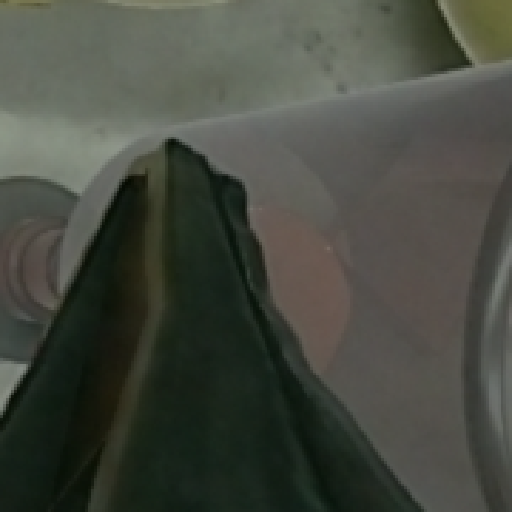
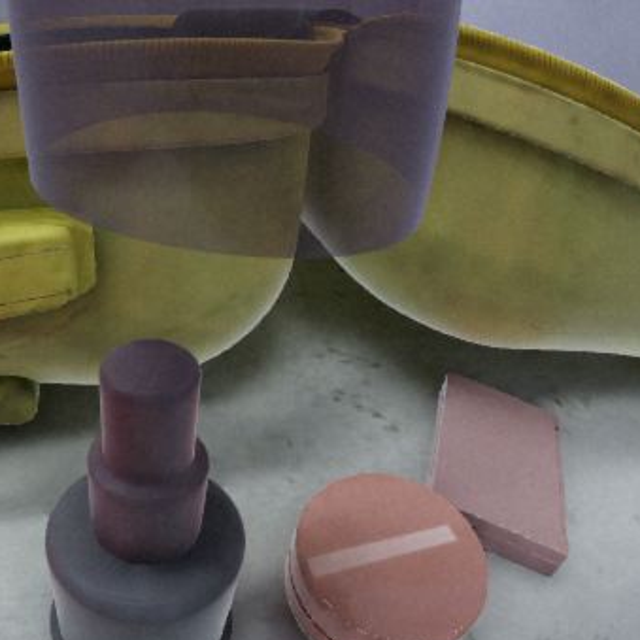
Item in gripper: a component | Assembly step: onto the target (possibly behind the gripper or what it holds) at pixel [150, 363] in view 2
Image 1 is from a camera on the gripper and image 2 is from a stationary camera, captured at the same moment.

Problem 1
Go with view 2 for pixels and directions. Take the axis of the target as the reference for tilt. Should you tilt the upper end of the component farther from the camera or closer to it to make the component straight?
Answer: farther

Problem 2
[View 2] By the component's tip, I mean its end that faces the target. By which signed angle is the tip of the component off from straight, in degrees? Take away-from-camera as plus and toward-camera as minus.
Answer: +4°

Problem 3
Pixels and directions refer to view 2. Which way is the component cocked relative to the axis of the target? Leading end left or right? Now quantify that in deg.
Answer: 1 degree left

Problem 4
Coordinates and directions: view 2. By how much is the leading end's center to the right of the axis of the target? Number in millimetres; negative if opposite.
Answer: 10.1

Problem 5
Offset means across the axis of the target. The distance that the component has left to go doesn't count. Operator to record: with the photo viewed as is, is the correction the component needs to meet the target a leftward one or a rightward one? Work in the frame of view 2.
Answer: Leftward
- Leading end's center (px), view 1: (214, 280)
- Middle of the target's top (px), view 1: (89, 270)
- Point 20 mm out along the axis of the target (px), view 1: (127, 269)
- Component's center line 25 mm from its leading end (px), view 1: (291, 292)
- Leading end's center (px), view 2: (228, 162)
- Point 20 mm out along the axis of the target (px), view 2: (150, 242)
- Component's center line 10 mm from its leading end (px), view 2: (231, 87)
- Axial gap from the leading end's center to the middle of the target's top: 31.2 mm
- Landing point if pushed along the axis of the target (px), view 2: (215, 360)
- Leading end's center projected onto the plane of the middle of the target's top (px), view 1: (142, 280)

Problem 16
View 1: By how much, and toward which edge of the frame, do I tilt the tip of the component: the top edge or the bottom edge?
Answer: 4° toward the bottom edge

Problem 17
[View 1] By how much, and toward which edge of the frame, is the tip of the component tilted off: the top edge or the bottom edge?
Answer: 4° toward the top edge
